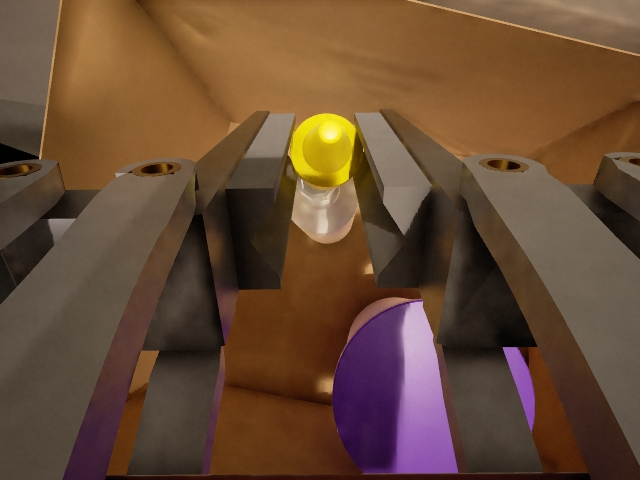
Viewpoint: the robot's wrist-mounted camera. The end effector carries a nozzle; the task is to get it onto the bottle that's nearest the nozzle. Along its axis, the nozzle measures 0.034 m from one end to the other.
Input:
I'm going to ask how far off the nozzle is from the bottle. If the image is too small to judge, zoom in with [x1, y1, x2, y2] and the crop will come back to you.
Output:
[250, 40, 430, 220]
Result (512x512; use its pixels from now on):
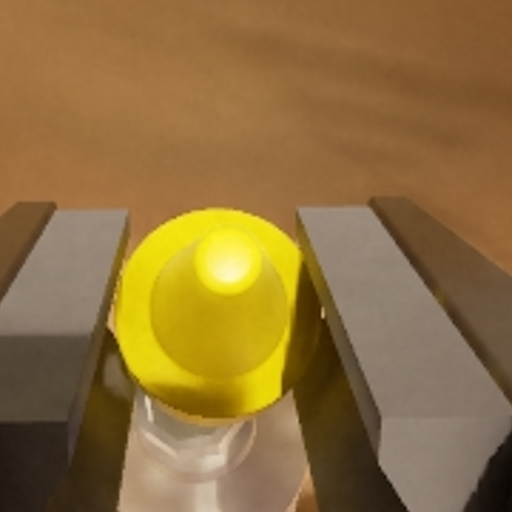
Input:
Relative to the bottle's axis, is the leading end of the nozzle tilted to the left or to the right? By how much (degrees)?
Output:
4 deg left
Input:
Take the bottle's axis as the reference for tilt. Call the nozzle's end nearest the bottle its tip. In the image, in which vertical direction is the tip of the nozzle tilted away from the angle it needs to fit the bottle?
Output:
Up
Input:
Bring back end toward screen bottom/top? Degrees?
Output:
Toward screen top, 7°
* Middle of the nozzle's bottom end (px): (214, 332)
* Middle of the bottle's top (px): (188, 395)
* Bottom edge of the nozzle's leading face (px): (214, 427)
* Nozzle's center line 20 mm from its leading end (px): (221, 295)
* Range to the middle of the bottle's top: 15.0 cm
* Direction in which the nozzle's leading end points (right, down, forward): [-0.02, -0.05, 1.00]
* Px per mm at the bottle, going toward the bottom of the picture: 7.3
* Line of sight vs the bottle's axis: 13 deg
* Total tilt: 8 deg
